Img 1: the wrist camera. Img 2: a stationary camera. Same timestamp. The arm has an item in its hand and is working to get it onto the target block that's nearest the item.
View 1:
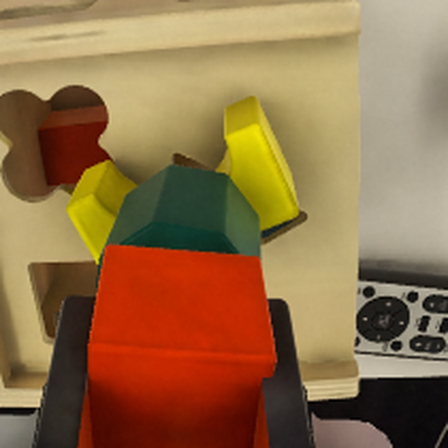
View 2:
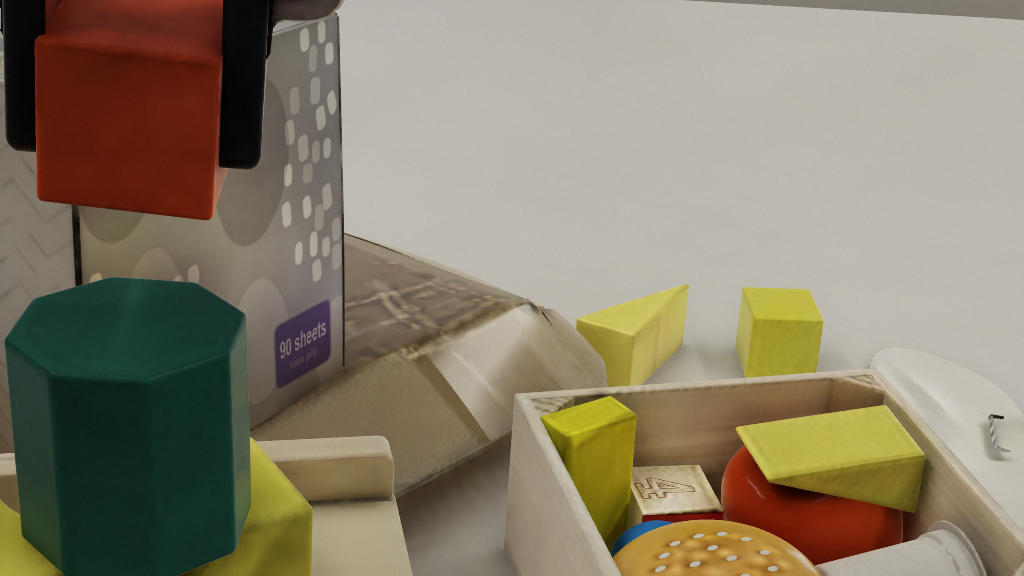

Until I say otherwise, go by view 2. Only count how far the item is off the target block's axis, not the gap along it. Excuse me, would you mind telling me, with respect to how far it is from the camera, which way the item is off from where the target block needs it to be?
Too far from the camera
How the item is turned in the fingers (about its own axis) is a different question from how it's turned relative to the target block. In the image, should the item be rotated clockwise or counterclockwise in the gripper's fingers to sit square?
counterclockwise
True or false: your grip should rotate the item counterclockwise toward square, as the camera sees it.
True
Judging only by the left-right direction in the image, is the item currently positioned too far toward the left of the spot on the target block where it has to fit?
No
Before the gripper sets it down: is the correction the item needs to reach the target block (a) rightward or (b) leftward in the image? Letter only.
b
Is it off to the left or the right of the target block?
right
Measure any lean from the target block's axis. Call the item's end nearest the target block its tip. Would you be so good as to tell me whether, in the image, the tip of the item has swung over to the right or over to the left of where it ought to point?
It has swung 3° over to the left.
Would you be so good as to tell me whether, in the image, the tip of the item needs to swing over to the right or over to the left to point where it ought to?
It needs to swing 3° over to the right.
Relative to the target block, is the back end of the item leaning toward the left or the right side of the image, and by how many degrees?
Toward the right side, 3 degrees
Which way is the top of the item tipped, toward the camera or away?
toward
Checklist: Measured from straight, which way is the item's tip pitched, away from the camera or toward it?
The tip is pitched 5° away from the camera.
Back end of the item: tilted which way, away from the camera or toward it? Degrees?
Toward the camera, 5°
